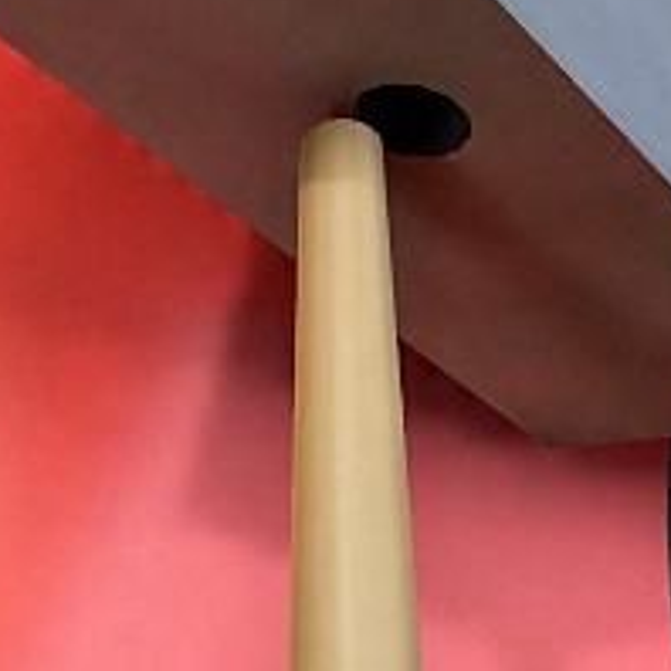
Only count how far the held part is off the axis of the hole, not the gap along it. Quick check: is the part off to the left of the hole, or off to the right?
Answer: It's off to the left.
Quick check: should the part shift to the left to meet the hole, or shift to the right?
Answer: It should shift to the right.
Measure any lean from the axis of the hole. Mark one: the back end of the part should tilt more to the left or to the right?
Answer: left
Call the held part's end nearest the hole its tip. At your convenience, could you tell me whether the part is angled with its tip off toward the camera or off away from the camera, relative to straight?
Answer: Away
